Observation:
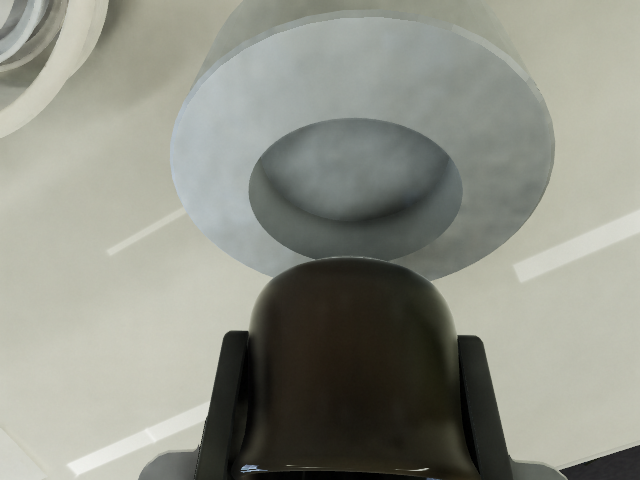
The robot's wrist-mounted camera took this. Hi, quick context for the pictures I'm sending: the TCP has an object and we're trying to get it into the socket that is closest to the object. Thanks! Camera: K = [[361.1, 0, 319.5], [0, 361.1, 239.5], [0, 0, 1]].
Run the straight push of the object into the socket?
Not yet. Move the object 1 mm right and 23 mm closer to the camera. Then guide it straight in.
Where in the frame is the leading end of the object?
(349, 293)
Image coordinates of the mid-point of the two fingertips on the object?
(350, 334)
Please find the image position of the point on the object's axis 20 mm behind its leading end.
(350, 360)
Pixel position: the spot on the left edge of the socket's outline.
(250, 207)
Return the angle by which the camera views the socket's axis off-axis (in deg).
48
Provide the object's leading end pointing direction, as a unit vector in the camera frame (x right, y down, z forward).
[0.04, -0.79, 0.62]
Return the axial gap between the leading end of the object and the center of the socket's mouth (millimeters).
14
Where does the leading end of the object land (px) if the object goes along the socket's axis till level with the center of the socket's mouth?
(349, 255)
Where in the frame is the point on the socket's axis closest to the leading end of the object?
(353, 248)
